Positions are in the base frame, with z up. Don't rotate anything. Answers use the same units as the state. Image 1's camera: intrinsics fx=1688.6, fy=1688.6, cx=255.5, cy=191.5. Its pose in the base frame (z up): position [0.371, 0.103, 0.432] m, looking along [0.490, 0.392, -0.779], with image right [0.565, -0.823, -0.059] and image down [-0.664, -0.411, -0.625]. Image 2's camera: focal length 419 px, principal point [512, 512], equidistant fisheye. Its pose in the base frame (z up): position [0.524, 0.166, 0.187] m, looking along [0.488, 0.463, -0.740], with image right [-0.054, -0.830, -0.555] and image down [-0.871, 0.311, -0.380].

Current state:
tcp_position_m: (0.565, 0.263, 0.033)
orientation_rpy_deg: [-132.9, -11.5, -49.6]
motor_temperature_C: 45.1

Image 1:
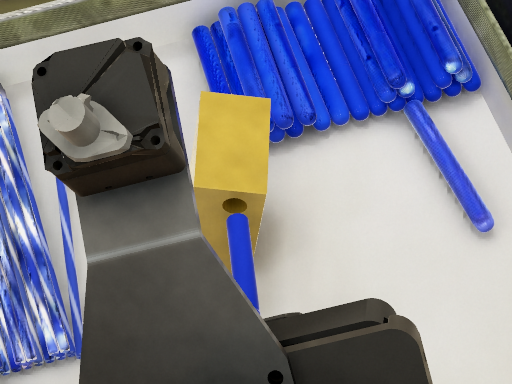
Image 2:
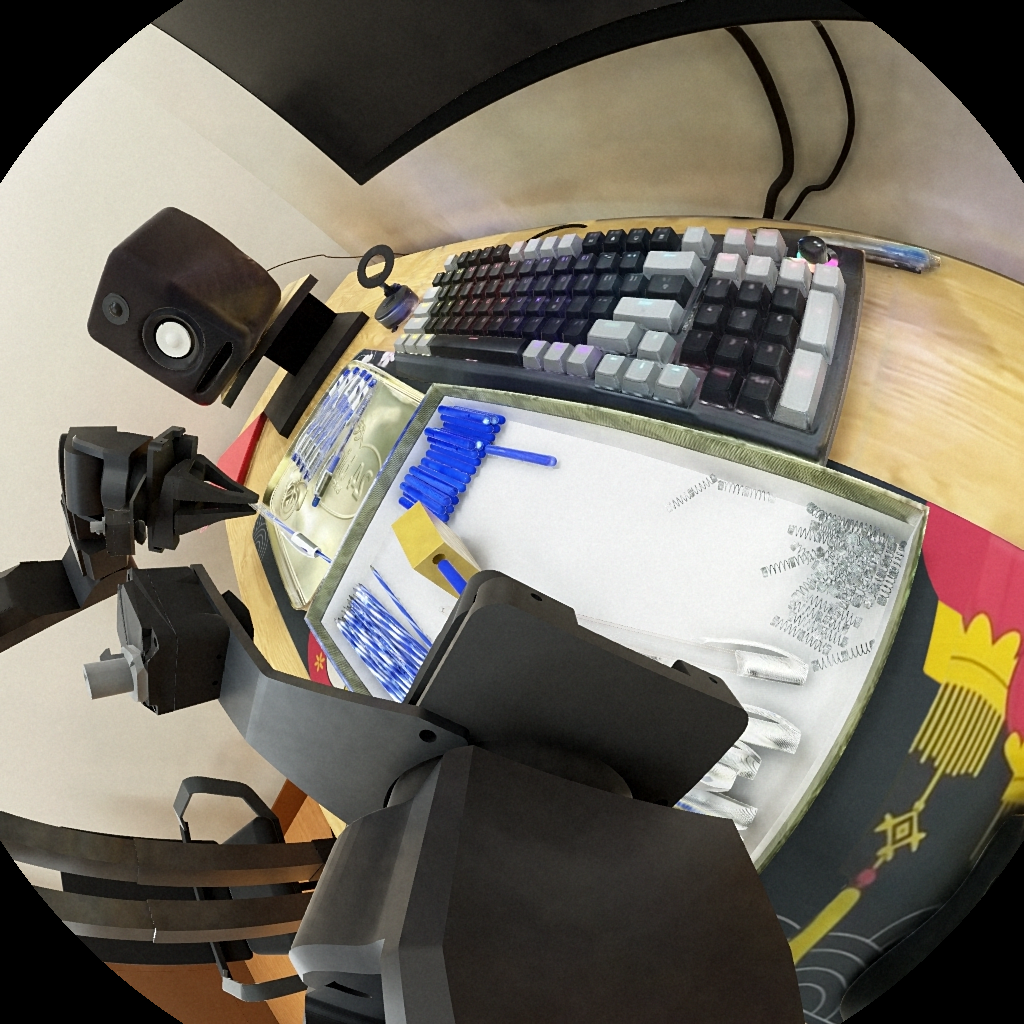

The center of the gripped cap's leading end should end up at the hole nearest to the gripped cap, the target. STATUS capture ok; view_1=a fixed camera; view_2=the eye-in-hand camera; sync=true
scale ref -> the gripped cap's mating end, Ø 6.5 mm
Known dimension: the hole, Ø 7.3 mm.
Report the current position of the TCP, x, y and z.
(0.565, 0.263, 0.033)
